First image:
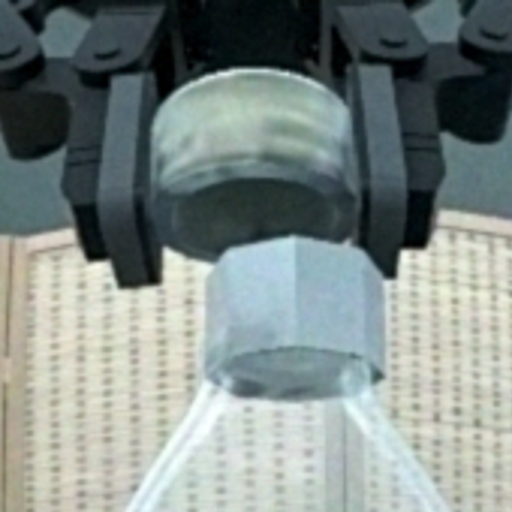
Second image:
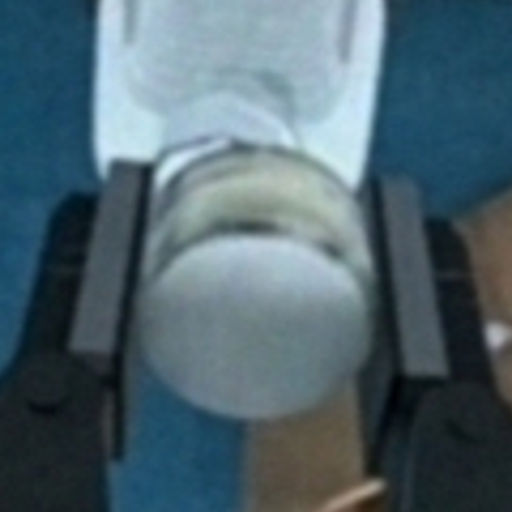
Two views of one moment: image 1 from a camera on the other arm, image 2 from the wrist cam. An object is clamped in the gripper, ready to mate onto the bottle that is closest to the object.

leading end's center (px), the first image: [254, 220]
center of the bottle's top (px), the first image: [294, 274]
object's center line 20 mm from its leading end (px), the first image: [252, 128]
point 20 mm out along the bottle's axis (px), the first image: [292, 172]
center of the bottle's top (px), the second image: [217, 210]
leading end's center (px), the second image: [254, 242]
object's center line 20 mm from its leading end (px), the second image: [256, 321]
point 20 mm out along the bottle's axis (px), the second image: [211, 274]
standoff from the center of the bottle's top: 10.2 mm
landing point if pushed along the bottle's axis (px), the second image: [255, 211]
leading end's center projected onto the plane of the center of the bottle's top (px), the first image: [255, 274]
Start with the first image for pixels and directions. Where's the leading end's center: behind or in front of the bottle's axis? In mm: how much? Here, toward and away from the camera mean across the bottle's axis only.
in front, 0.3 mm
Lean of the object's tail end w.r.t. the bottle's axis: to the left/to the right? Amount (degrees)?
left, 1°
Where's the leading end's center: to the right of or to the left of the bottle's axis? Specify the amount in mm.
left, 5.8 mm
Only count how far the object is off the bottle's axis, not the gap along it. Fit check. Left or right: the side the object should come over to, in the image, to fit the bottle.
Right
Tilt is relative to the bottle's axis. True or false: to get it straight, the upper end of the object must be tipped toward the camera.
True
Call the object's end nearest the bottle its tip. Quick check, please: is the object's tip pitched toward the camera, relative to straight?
Yes
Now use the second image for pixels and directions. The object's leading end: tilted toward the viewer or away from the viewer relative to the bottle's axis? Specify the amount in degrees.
toward, 3°
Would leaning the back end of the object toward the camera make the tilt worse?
No
